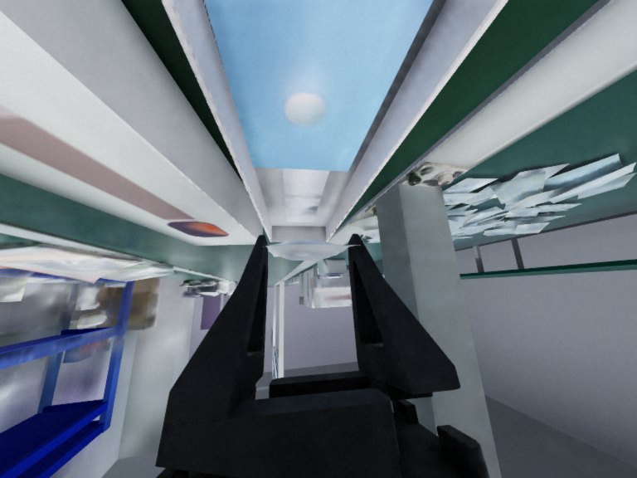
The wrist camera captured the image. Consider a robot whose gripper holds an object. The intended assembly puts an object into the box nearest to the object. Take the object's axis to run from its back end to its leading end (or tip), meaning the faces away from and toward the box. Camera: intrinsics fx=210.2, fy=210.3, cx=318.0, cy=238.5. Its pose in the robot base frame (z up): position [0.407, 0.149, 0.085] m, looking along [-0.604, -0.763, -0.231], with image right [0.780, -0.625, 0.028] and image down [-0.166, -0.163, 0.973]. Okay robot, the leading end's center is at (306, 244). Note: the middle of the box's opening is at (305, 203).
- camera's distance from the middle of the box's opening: 14.1 cm
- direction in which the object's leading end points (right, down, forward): [-0.01, -0.99, 0.16]
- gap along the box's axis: 2.3 cm
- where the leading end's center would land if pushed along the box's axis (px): (305, 214)
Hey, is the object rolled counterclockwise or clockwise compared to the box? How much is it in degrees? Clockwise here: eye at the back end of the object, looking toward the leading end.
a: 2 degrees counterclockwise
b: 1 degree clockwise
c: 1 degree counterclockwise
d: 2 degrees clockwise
a
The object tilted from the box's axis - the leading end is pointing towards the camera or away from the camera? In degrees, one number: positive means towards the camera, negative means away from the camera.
4
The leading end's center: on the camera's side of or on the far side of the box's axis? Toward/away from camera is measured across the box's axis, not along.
far side
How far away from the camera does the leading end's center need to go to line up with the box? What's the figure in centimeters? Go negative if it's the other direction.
-2.1
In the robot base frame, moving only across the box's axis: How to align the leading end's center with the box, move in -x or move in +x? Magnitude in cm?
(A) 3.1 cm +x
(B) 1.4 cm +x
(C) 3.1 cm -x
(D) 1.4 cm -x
B
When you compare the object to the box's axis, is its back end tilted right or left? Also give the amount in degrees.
1 degree left
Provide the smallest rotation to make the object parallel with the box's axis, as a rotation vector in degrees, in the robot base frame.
[-3, 3, 0]
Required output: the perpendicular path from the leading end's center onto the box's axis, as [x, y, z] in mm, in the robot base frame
[14.1, 15.7, 0.0]
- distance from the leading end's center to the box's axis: 2.1 cm
